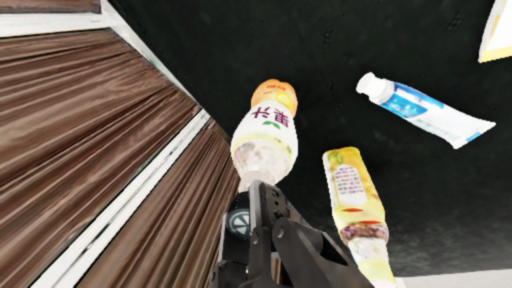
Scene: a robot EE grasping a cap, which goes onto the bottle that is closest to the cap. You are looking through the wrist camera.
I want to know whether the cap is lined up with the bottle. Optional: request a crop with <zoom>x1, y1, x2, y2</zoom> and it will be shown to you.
<zoom>190, 160, 290, 260</zoom>
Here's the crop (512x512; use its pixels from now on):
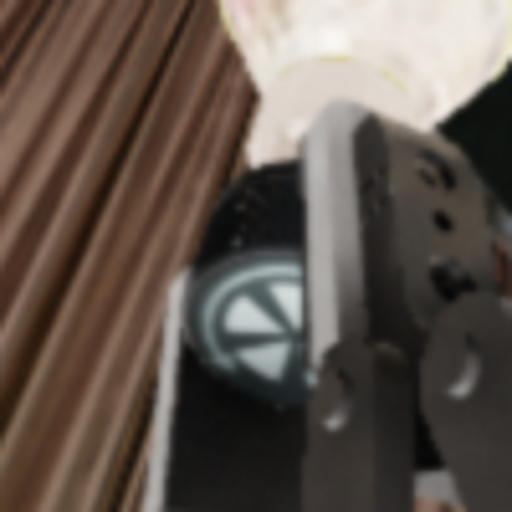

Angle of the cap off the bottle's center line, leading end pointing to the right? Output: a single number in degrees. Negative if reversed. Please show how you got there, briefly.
Leading end at x=315, y=244
10 mm back along its center line: x=303, y=299
If it were straight, that would be at x=301, y=305
The difference has a component of 0.3 px to the right
At about 7.38 px/mm, that's 0.3 / 7.38 = 0.0 mm
Its rear end leans asin(0.0 / 10) = 0° that way
So: 0

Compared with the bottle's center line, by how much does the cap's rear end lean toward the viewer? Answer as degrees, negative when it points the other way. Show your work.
If it were straight, the cap would be seen about 55° from end-on
It's seen about 46° from end-on
Its rear end leans 55 - 46 = 9° toward the viewer, so its leading end points away from the viewer
So: 9

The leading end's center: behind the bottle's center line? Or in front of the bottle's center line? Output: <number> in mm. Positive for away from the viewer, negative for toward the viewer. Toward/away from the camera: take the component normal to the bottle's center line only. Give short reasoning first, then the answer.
Leading end at x=315, y=244, bottle at x=327, y=175
Gap along the axis ≈ 10.5 mm
Pushed straight on, it lands at x=328, y=186
Its miss has a component of 10.4 px away from the viewer
Scale that way ≈ 4.23 px/mm
Offset = 10.4 / 4.23 = 2.5 mm
So: 2.5
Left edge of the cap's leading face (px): x=209, y=218
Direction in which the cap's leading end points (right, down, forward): [0.14, -0.45, 0.88]
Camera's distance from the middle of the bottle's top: 15.2 cm
